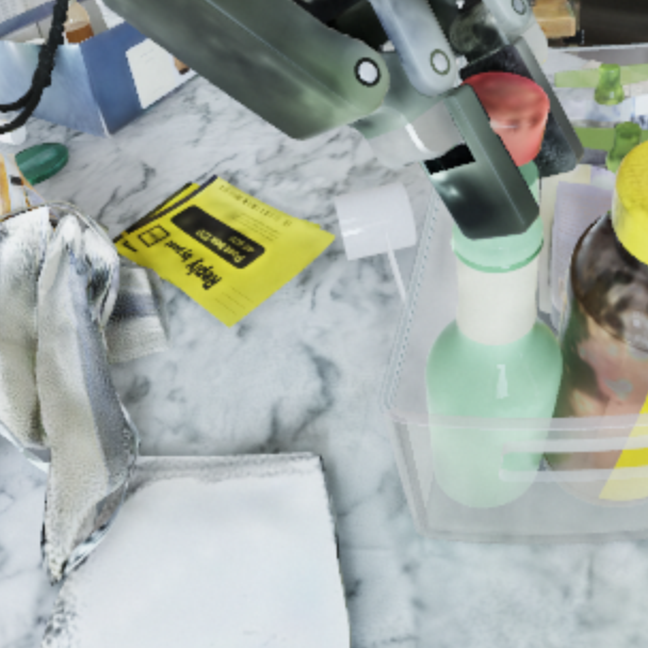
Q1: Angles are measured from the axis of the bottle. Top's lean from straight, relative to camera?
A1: 5° toward the camera.

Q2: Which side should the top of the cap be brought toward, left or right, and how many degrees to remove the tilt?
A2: Left, 8°

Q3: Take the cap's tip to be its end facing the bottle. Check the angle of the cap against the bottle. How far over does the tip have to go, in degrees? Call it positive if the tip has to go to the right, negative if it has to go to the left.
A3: +8°
